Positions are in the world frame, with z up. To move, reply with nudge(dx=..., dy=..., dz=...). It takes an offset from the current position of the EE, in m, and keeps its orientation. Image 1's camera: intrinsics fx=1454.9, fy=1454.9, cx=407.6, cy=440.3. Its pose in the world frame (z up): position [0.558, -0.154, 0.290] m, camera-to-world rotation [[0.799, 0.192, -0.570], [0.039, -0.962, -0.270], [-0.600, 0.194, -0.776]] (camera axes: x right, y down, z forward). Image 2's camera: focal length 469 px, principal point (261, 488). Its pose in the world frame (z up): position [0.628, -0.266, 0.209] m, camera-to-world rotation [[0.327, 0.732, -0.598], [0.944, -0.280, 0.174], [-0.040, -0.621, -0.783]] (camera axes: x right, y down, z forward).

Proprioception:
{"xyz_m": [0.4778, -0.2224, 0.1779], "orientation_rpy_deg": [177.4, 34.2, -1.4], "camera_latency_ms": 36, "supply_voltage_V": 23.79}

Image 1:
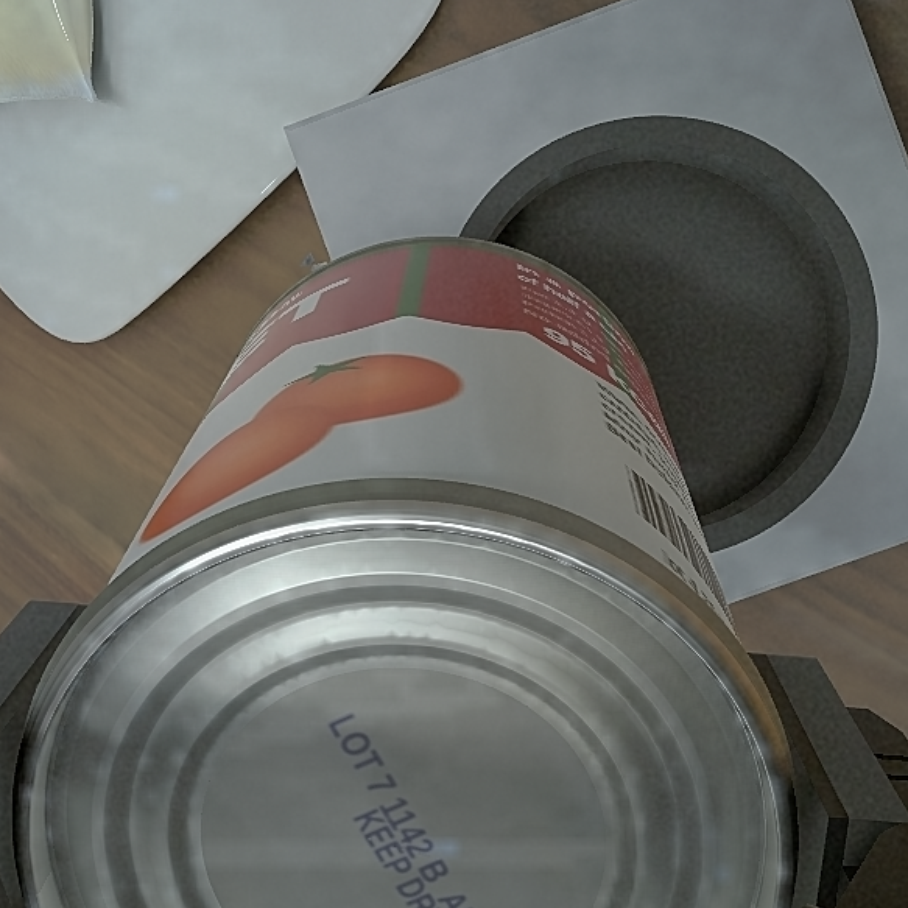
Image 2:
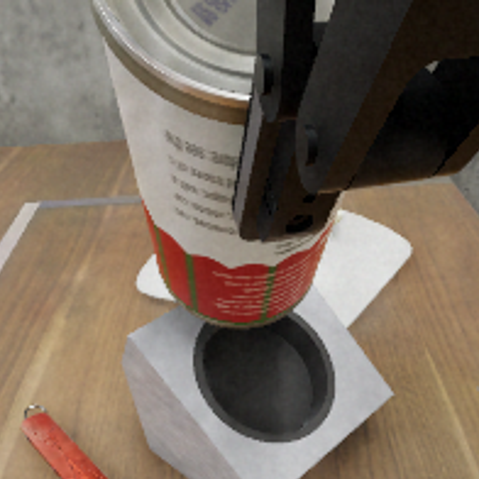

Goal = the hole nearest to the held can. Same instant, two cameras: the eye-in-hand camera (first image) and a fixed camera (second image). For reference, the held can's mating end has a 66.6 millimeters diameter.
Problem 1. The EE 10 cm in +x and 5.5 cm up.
nudge(dx=0.1000, dy=0.0000, dz=0.0550)

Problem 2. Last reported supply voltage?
23.79 V

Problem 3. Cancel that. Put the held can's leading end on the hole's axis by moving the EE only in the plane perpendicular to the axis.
nudge(dx=0.0270, dy=0.0211, dz=-0.0242)
